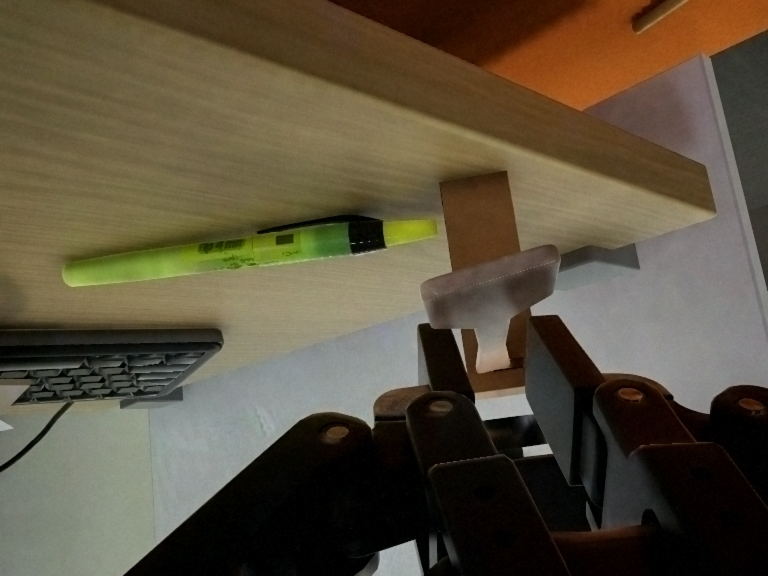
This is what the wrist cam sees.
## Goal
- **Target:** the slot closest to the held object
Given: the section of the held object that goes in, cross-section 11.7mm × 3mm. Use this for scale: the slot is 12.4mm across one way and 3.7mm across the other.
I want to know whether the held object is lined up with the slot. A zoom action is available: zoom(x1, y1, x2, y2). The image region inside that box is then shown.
zoom(450, 310, 570, 430)
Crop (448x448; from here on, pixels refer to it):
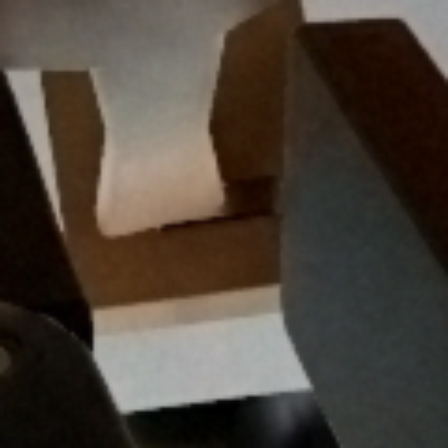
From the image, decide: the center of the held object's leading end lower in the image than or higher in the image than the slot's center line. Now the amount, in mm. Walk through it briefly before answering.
Leading end at (160,208), slot at (216,202)
Gap along the axis ≈ 2.6 mm
Pushed straight in, it lands at (160,211)
Its miss has a component of 8.0 px down in the image
Scale that way ≈ 10.72 px/mm
Offset = 8.0 / 10.72 = 0.7 mm
Answer: Lower, 0.7 mm
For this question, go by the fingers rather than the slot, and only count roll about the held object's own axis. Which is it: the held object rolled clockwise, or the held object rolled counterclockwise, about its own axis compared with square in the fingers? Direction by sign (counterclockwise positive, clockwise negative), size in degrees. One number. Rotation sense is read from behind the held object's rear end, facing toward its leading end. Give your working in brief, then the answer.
Across its leading end, its midline runs from (103,224) to (216,192)
Square in the fingers, that would run from (101,213) to (218,204)
So it's rolled about 11° counterclockwise
Answer: +11
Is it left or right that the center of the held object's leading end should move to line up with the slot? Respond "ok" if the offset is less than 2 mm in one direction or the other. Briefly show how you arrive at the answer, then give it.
Leading end at (160,208), slot at (216,202)
Gap along the axis ≈ 2.6 mm
Pushed straight in, it lands at (160,211)
Its miss has a component of 55.7 px left
Scale that way ≈ 10.84 px/mm
Offset = 55.7 / 10.84 = 5.1 mm
Answer: Right
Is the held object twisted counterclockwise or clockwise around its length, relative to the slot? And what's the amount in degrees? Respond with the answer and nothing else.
Counterclockwise, 8°
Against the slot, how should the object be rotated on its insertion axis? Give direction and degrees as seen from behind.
Clockwise 8°
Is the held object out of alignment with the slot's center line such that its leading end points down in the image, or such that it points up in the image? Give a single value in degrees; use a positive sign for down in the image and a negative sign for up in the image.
0
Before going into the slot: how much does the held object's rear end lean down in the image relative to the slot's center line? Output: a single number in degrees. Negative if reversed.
0
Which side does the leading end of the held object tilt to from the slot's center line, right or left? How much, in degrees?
Left, 1°
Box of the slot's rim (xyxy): [149, 175, 284, 230]
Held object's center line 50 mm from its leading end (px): (157,143)
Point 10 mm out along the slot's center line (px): (215,191)
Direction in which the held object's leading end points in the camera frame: [0.15, 0.20, 0.97]
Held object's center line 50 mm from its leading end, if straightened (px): (141,141)
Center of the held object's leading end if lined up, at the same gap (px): (216,199)
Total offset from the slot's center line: 5.2 mm
